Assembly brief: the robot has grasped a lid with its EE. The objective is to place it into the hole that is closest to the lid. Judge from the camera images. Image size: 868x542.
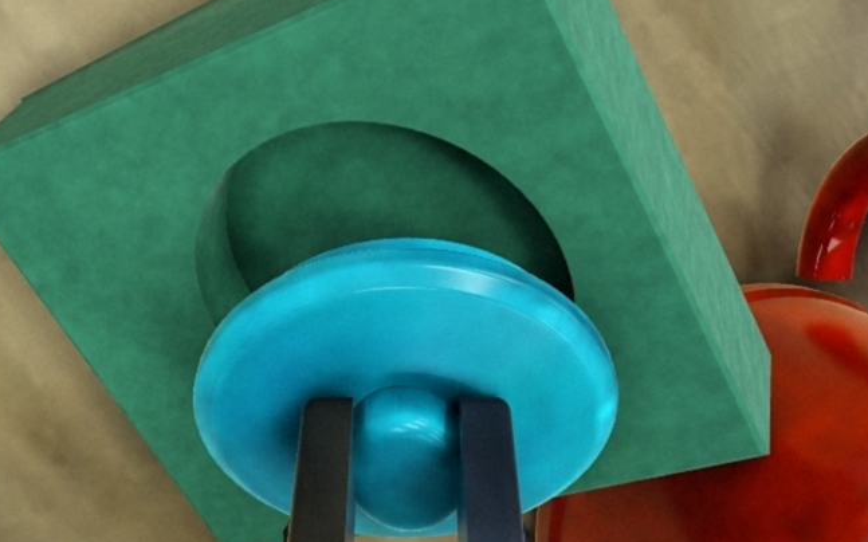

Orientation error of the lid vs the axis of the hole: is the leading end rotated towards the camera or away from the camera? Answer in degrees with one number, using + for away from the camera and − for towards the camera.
-3

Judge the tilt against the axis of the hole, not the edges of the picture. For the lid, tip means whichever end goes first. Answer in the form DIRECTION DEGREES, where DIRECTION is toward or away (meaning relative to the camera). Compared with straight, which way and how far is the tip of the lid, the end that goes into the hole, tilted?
toward 3

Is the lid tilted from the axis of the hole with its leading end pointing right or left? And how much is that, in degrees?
Left, 17°

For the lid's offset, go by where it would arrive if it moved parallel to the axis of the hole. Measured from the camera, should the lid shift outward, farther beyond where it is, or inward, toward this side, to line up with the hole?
Outward

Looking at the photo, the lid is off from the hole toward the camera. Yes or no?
Yes

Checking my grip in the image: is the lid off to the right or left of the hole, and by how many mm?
Right, 7 mm

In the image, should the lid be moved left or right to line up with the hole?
Left
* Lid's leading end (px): [403, 359]
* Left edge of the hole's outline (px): [198, 215]
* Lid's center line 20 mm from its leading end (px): [404, 475]
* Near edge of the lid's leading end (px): [462, 239]
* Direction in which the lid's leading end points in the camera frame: [0.00, -0.67, 0.75]
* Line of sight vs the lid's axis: 48°
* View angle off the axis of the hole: 39°
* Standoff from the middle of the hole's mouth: 15 mm
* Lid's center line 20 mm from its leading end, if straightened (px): [364, 455]
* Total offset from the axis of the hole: 8 mm
